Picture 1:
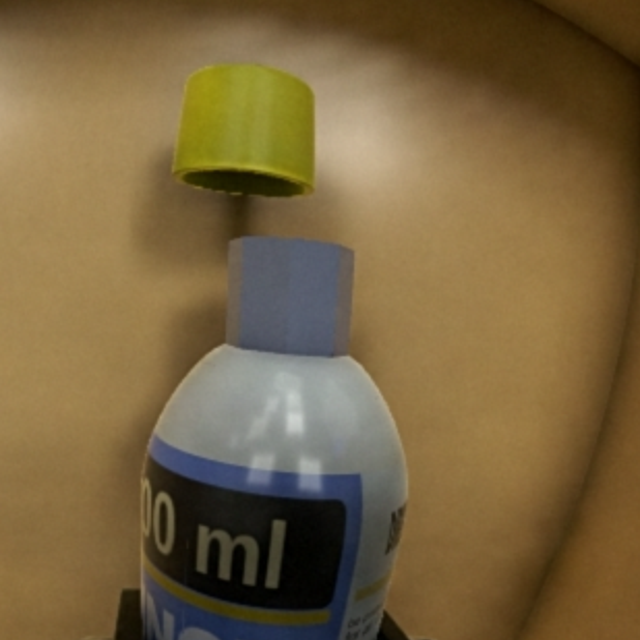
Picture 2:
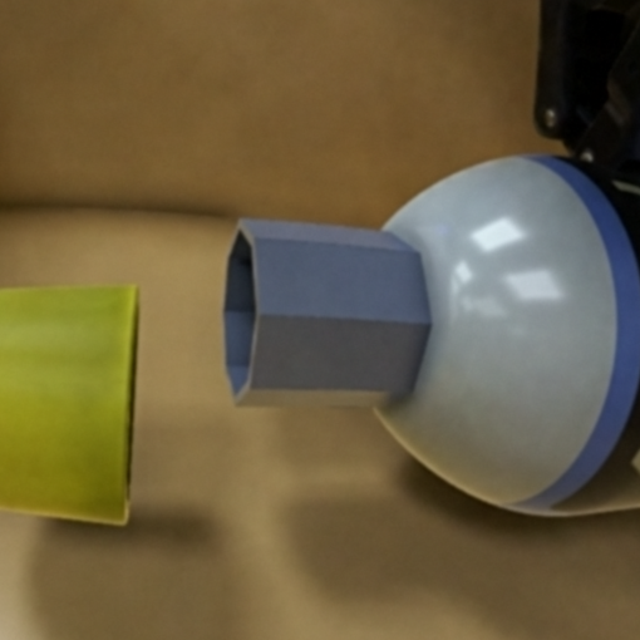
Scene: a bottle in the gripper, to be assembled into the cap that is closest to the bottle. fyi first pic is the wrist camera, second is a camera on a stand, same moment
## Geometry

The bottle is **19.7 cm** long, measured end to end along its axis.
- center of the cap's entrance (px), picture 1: (243, 183)
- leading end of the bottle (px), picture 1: (291, 244)
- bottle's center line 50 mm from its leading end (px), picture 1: (278, 453)
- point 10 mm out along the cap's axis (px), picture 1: (239, 222)
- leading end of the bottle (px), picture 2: (237, 312)
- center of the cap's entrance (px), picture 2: (132, 404)
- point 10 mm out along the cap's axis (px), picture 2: (202, 408)
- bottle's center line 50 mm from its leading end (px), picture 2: (512, 330)
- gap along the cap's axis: 14.5 mm
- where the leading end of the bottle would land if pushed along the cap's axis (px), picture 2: (138, 305)
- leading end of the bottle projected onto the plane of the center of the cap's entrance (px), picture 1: (297, 184)
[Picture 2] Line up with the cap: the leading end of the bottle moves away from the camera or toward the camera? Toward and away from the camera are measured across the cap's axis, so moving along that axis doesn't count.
toward
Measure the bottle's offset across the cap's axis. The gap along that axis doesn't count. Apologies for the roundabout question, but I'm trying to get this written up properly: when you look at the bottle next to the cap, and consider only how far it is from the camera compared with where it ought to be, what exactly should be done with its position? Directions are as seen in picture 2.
Move it closer to the camera
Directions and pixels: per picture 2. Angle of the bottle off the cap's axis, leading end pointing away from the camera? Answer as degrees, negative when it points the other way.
-2
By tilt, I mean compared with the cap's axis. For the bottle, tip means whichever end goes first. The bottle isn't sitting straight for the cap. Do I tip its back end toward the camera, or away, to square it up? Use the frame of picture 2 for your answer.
Toward
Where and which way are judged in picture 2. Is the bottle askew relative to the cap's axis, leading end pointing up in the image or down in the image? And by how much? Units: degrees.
down, 3°
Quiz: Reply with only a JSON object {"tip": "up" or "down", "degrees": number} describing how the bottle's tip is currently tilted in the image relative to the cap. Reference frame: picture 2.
{"tip": "down", "degrees": 3}
